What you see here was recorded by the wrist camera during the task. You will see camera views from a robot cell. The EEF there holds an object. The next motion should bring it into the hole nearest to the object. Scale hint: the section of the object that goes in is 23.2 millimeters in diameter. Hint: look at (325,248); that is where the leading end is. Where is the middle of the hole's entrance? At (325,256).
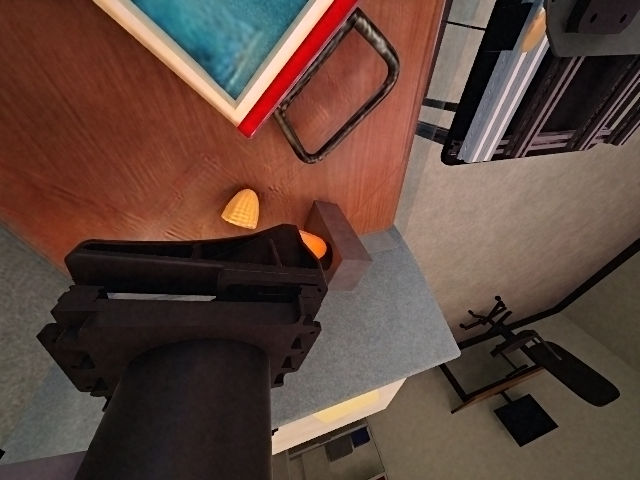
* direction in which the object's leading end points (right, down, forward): [0.89, 0.04, 0.46]
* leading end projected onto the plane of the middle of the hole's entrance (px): (327,248)
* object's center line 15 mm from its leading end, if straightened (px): (311,247)
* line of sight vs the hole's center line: 63 deg
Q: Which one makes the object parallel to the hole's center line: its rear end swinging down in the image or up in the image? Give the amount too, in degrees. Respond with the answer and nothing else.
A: up, 3 deg
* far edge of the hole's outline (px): (319,255)
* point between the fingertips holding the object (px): (284,242)
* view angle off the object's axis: 61 deg
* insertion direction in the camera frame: [0.90, 0.09, 0.42]
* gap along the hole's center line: 2.7 mm
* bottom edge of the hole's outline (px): (324,270)
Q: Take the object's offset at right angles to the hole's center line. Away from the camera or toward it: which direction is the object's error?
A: Toward the camera.
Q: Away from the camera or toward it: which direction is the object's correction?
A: Away from the camera.
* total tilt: 4 deg
